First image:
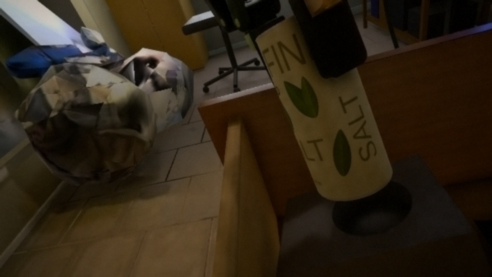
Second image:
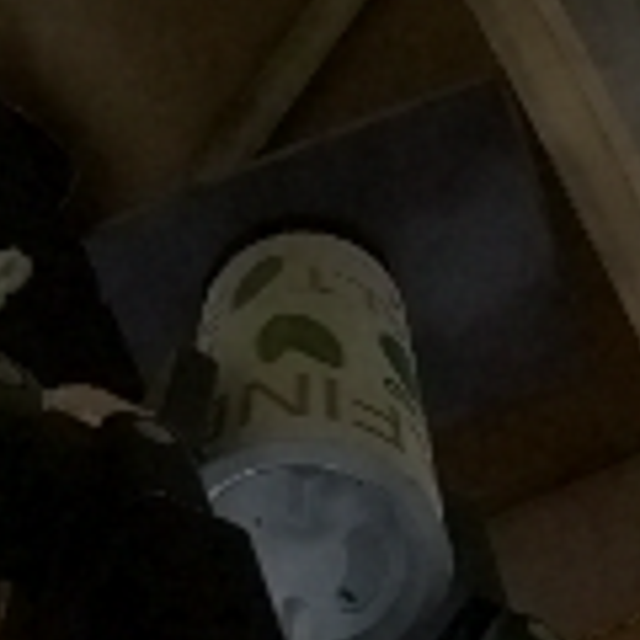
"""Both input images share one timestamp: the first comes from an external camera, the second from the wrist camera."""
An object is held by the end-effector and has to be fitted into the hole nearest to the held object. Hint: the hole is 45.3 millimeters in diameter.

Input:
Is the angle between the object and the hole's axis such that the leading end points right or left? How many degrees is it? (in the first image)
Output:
Left, 6°

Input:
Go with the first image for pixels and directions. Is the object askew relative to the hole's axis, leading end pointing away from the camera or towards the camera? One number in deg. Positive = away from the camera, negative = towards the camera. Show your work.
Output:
Leading end at [353, 181]
50 mm back along its center line: [322, 99]
If it were straight, that would be at [313, 105]
The difference has a component of 2.7 px away from the camera
At about 0.54 px/mm, that's 2.7 / 0.54 = 5.0 mm
Its tail end leans asin(5.0 / 50) = 6° that way, so its leading end points towards the camera
So: -6

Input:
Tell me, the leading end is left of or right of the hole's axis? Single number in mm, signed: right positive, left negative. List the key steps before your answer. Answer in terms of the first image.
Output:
Leading end at [353, 181], hole at [368, 205]
Gap along the axis ≈ 20.2 mm
Pushed straight in, it lands at [368, 209]
Its miss has a component of 2.0 px left
Scale that way ≈ 1.8 px/mm
Offset = 2.0 / 1.8 = 1.1 mm
So: -1.1

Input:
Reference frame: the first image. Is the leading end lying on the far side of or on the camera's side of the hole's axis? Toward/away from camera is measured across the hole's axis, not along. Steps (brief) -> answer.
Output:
The first image: leading end at [353, 181], hole at [368, 205]
The second image: leading end at [303, 325], hole at [301, 317]
Let g be the gap along the axis, d the offset away from the first image's camera, and s the offset to the right in the first image
s ≈ -1.1 mm
In the first image it looks 14.2 mm out along the axis: 0.78 g + 0.62 d = 14.2
In the second image it looks 1.6 mm out along the axis: 0.22 g + 0.92 d + 0.31 s = 1.6
Solving: g = 20.4 mm, d = -2.8 mm
So: Camera's side
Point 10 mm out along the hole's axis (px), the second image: [303, 327]
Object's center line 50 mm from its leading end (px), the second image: [301, 436]
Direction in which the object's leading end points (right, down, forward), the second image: [0.03, -0.48, 0.88]
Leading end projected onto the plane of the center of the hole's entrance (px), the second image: [299, 304]
